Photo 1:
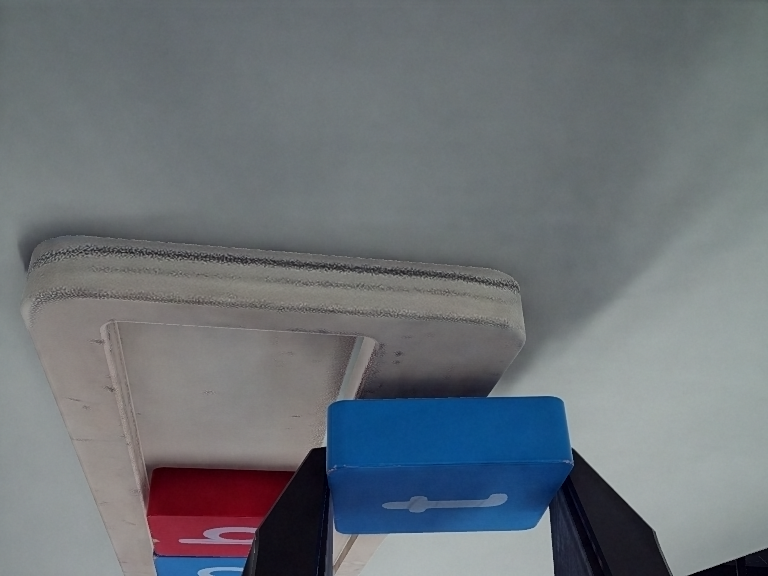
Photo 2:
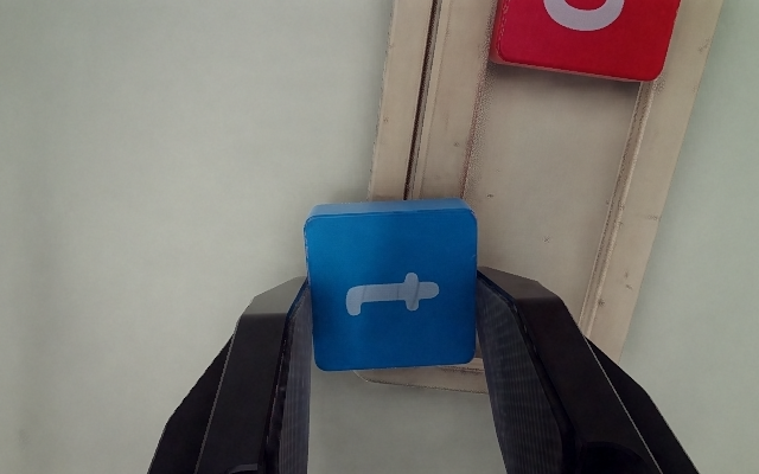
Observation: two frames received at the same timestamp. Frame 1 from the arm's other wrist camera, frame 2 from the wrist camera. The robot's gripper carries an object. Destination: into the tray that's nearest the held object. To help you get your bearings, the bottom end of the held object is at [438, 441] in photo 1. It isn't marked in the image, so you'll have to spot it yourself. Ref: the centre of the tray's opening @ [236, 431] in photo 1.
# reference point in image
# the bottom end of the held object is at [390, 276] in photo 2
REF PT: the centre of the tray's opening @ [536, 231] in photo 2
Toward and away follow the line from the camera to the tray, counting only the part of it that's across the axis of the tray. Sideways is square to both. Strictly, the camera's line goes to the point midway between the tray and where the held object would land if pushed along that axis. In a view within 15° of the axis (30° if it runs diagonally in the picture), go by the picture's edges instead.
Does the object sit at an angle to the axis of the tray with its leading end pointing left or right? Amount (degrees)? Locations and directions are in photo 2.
0°
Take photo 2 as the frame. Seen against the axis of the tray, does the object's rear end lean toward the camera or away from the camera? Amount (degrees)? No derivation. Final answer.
0°
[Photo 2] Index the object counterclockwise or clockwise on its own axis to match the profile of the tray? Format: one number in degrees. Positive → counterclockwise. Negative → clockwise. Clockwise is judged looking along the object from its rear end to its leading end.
-10
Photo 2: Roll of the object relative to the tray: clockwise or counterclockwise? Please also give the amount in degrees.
counterclockwise, 10°
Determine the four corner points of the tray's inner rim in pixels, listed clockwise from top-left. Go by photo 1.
[101, 321], [378, 338], [317, 498], [141, 493]
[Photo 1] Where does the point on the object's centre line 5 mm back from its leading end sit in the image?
[440, 473]
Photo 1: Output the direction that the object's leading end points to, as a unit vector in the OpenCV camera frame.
[-0.03, -0.85, 0.53]
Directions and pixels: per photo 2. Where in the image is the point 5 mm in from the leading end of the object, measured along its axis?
[392, 285]
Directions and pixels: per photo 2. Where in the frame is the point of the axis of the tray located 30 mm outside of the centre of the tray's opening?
[594, 283]
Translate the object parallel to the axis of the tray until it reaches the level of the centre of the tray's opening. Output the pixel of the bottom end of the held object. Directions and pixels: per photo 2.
[389, 268]
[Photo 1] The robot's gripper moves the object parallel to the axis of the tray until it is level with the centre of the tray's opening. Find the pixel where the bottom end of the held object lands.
[436, 410]
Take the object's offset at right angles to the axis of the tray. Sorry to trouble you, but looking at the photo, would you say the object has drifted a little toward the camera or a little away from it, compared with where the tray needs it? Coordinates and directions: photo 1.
toward
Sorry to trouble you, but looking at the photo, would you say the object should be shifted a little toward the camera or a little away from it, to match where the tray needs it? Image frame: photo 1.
away
